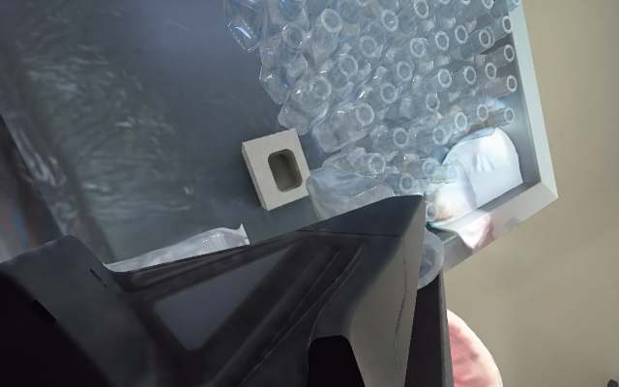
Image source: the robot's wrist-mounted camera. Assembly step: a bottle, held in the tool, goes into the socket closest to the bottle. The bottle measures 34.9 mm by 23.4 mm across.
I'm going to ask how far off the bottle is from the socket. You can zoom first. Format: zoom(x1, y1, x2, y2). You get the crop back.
zoom(220, 100, 380, 260)
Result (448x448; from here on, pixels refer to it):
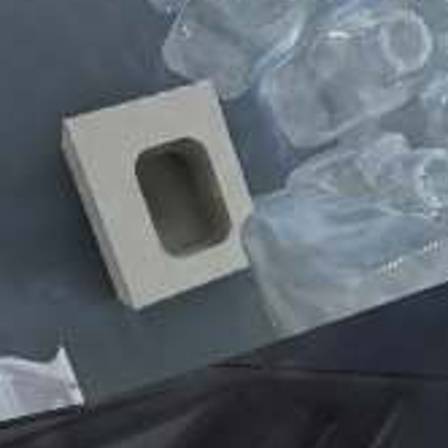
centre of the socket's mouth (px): (184, 197)
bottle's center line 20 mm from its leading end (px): (333, 289)
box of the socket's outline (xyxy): [134, 137, 231, 258]
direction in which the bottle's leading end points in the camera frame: [-0.21, -0.22, 0.95]
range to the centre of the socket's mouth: 18.8 cm
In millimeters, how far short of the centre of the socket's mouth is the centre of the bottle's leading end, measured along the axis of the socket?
Hard to tell when looking along the axis: roughly 44 to 64 mm. A side view would settle it.
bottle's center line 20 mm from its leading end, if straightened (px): (343, 269)
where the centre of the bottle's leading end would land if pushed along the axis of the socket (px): (229, 261)
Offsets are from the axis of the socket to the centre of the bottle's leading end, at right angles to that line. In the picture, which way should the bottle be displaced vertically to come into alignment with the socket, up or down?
Up
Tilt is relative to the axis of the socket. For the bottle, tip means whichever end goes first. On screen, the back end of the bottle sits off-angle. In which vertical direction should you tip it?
Up
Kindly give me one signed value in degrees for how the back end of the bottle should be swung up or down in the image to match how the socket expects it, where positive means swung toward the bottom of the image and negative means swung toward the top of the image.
-11.5°
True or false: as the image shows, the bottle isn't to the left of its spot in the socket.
True
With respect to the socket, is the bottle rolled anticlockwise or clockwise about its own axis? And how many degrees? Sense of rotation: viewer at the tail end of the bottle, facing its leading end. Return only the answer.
4.8° anticlockwise
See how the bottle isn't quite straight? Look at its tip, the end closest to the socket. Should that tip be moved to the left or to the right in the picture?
Left
